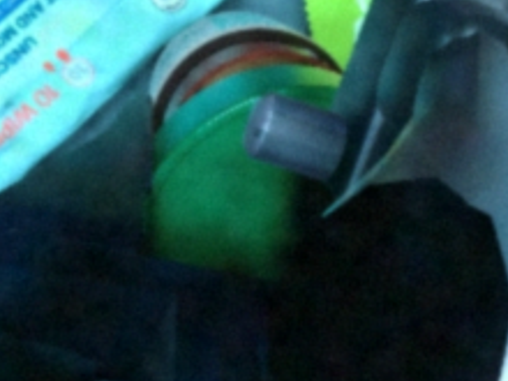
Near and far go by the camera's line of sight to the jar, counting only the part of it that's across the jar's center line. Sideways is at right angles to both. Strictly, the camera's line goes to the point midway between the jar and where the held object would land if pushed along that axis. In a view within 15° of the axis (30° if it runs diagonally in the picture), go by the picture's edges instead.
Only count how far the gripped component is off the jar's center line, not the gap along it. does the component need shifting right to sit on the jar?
yes
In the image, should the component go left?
No
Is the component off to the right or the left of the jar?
It's off to the left.
